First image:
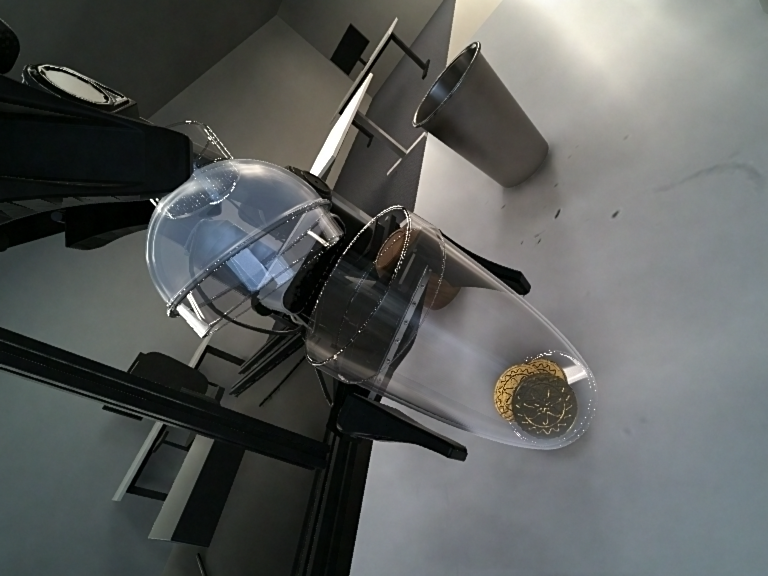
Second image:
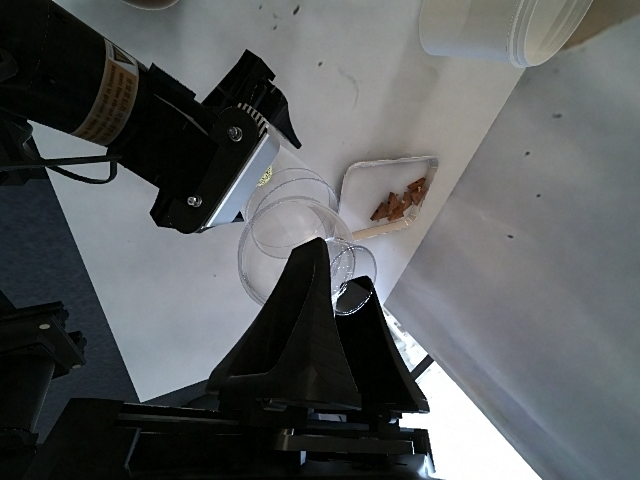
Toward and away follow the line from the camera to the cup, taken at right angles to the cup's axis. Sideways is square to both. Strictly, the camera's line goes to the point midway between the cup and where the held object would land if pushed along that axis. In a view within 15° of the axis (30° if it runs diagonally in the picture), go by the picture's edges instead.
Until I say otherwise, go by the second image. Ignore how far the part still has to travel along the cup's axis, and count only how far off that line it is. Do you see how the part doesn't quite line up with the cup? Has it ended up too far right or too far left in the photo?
It's ended up too far left.

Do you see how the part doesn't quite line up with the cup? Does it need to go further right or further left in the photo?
It needs to go further right.

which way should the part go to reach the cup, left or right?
right

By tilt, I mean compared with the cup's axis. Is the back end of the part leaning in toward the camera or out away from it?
toward

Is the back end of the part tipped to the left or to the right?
right

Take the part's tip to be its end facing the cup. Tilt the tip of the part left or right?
Right

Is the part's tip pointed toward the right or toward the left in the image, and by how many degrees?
Toward the left, 18.3°
